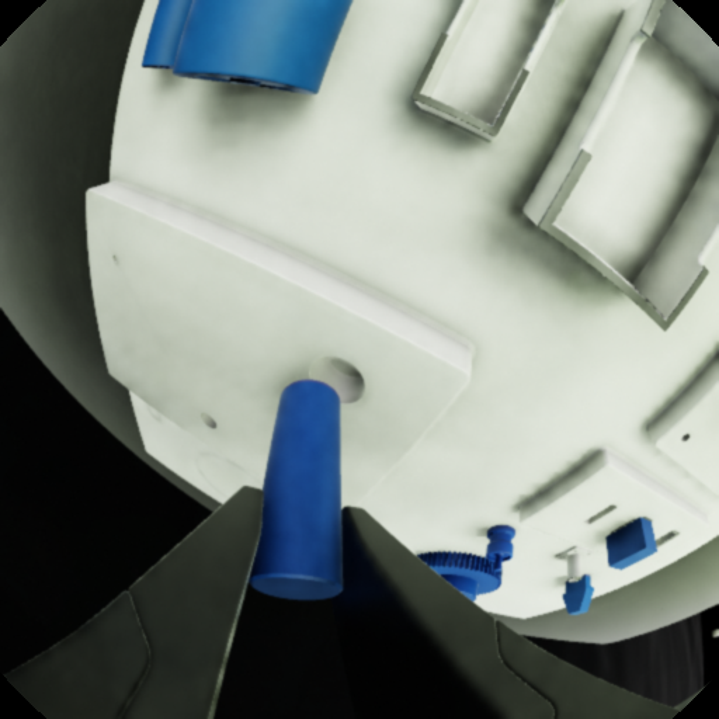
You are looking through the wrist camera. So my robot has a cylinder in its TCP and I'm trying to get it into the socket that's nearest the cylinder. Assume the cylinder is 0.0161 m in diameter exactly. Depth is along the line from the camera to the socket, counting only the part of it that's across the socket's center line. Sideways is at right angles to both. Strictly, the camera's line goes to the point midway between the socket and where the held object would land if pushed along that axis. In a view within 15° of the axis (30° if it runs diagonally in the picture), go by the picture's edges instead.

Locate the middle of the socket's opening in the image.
(336, 381)
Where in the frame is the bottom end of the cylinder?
(310, 402)
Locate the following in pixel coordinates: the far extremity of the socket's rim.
(325, 398)
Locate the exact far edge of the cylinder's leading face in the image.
(300, 421)
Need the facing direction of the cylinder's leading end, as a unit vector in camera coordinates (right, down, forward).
[-0.05, -0.57, 0.82]
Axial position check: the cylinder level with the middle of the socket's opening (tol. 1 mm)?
no
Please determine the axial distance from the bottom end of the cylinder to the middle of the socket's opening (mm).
11.3
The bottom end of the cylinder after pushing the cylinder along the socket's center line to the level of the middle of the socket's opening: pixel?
(326, 377)
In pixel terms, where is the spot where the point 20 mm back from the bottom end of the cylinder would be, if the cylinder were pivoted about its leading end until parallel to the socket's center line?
(275, 458)
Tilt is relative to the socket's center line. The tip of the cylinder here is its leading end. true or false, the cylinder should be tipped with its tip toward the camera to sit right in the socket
true
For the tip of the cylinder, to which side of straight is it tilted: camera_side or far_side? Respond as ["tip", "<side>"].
["tip", "far_side"]
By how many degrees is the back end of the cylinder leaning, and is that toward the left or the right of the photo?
17.5°, toward the right.
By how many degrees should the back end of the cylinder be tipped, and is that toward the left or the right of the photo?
17.5°, toward the left.
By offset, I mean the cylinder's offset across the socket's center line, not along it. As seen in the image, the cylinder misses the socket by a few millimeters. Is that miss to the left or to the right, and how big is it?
To the left, 3.2 mm
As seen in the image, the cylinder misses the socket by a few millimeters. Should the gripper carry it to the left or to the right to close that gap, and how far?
To the right, 3.2 mm
